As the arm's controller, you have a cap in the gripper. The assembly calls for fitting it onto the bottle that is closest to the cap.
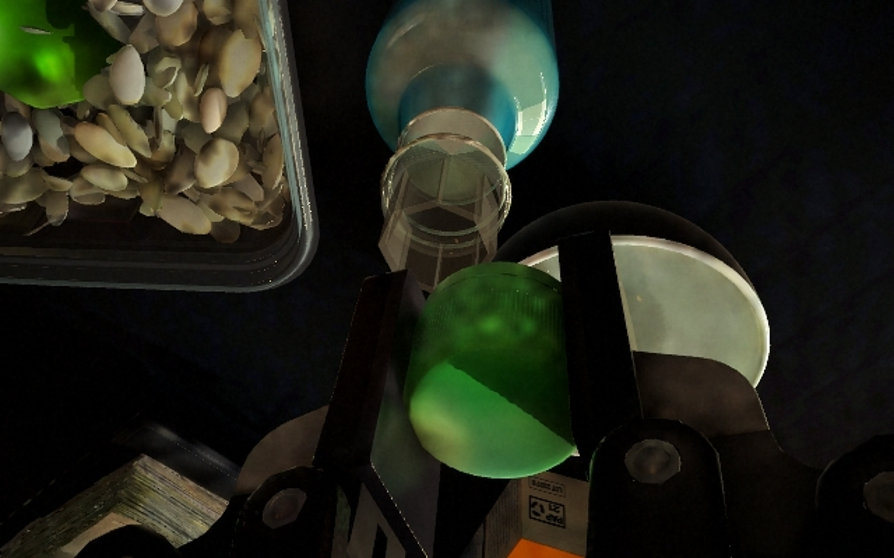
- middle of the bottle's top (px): [437, 249]
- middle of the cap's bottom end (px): [501, 330]
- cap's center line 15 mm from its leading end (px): [497, 398]
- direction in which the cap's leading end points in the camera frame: [0.10, -0.55, 0.83]
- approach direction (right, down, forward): [0.08, -0.62, 0.78]
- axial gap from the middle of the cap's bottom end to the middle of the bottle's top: 2.07 cm
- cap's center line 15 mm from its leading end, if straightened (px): [499, 404]
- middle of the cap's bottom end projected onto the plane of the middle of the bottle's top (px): [504, 250]
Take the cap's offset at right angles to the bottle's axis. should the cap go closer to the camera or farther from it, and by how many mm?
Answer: farther from the camera, 1.0 mm
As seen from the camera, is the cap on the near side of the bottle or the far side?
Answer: near
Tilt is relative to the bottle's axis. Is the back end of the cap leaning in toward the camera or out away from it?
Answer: toward
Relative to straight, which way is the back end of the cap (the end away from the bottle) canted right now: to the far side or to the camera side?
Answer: Camera side
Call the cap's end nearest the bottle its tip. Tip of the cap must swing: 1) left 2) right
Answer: 1
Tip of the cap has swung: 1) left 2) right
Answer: 2
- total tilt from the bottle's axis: 5°
